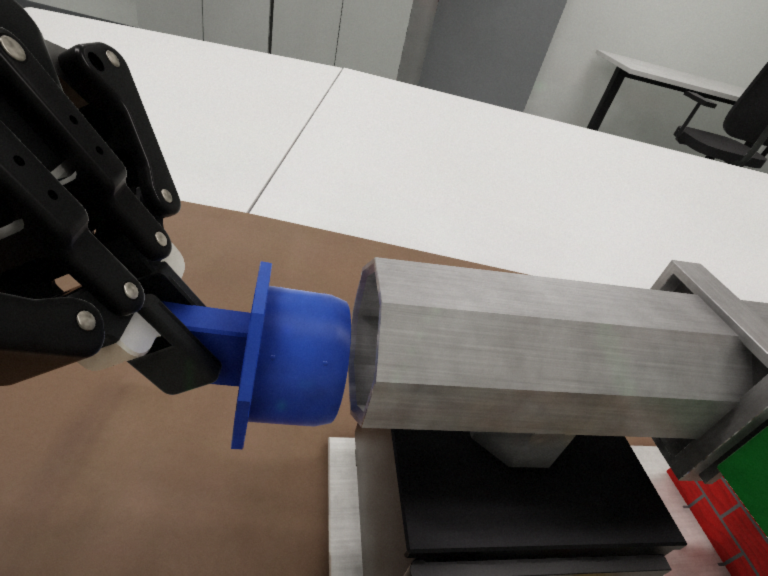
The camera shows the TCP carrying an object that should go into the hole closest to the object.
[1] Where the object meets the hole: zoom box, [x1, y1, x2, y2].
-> [180, 220, 490, 530]
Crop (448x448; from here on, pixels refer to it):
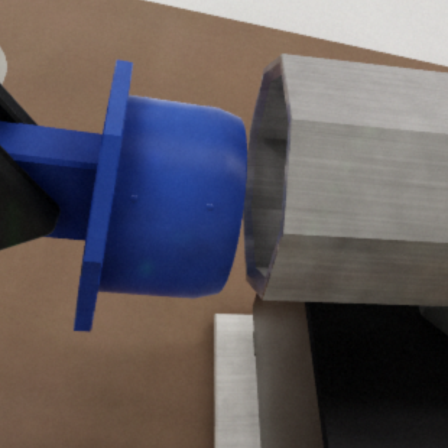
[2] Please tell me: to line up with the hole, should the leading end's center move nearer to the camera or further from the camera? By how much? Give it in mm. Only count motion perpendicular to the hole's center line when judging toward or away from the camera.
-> nearer, 7.7 mm
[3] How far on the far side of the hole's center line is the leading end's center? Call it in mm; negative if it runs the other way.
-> 7.7
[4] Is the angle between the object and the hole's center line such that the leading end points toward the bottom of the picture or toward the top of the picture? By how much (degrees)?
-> down, 3 degrees
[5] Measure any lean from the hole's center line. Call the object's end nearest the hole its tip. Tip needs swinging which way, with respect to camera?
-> Toward the camera.
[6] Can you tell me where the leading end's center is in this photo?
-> x=226, y=203
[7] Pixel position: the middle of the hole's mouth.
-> x=262, y=173
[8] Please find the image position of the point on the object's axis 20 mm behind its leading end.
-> x=149, y=194
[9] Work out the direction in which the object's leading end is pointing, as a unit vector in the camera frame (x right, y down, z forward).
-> [0.96, 0.15, 0.25]
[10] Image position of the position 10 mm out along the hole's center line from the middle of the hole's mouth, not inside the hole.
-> x=223, y=170
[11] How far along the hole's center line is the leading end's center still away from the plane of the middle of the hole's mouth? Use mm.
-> 7.5 mm
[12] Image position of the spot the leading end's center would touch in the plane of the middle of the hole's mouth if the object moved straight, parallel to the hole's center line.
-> x=255, y=205
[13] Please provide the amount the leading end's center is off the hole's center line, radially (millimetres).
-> 11.3 mm
